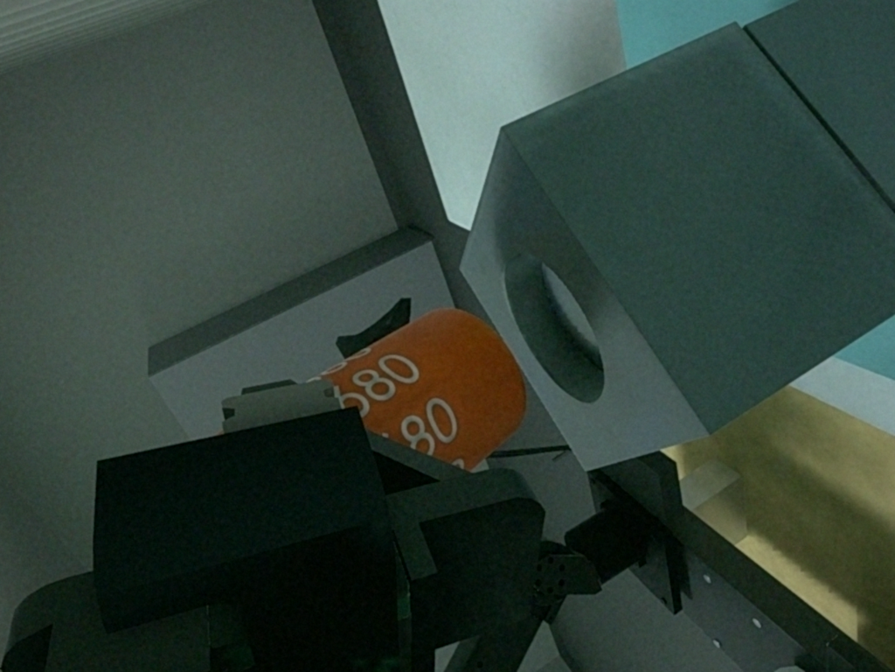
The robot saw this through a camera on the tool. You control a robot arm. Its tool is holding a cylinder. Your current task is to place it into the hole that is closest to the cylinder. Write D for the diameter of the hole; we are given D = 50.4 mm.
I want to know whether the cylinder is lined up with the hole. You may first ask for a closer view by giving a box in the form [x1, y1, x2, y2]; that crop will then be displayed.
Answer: [300, 140, 700, 540]
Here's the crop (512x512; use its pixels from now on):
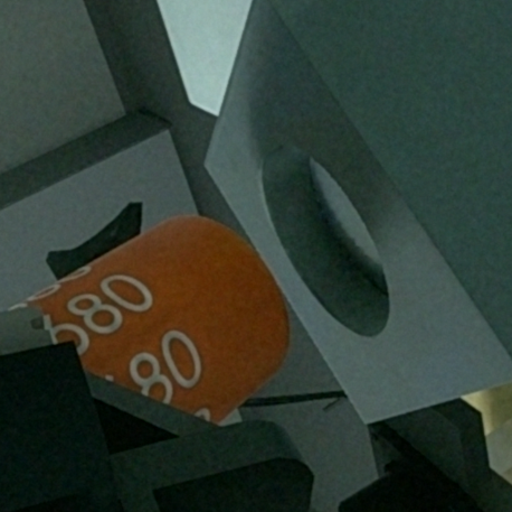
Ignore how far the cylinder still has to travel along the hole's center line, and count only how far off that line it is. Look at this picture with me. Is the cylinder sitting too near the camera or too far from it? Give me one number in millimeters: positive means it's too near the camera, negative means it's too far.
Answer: -10.7 mm
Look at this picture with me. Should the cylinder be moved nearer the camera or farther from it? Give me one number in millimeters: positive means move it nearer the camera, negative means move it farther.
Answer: +10.7 mm
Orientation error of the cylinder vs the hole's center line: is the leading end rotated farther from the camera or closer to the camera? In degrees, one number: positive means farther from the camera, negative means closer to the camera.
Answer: 26
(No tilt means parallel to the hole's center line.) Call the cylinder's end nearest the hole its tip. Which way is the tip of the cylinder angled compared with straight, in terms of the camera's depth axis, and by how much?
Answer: Away from the camera, 26°
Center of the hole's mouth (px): (320, 242)
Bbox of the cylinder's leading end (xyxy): [145, 213, 292, 382]
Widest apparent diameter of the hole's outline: 212 px
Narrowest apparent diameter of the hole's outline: 82 px
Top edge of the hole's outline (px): (268, 149)
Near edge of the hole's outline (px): (361, 219)
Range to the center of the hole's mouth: 19.2 cm
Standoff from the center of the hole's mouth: 27.6 mm
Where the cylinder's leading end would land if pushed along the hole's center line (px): (306, 249)
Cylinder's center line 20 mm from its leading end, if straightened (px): (142, 340)
